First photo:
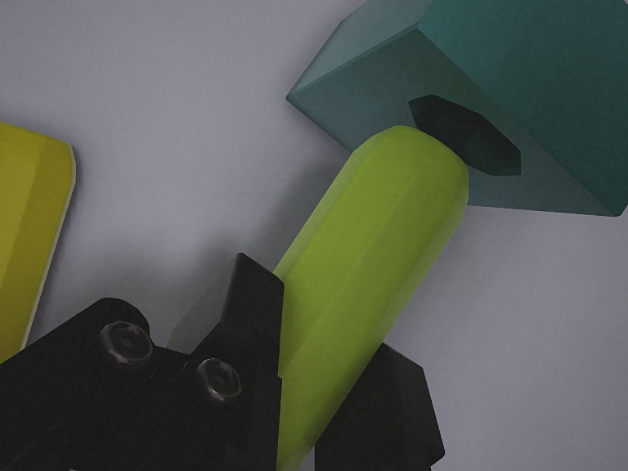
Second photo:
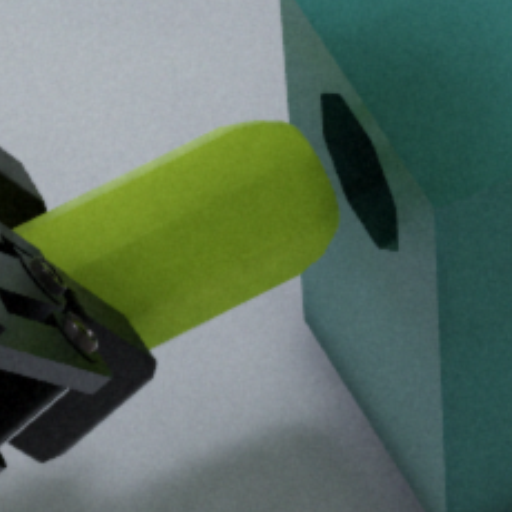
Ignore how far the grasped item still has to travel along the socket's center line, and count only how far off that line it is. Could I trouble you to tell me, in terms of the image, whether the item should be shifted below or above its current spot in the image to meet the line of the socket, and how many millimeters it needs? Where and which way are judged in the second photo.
Below, 1.8 mm
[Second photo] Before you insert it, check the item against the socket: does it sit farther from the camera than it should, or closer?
Farther
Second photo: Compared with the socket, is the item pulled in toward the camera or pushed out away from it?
Pushed out
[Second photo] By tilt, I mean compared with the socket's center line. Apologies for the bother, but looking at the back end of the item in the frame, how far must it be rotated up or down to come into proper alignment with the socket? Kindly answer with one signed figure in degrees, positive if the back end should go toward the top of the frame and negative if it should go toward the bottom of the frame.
+4°
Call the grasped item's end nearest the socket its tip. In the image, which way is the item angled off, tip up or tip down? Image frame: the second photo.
Tip up
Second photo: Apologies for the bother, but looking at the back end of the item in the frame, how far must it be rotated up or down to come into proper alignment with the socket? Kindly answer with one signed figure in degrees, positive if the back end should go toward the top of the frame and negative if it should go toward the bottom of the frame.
+4°
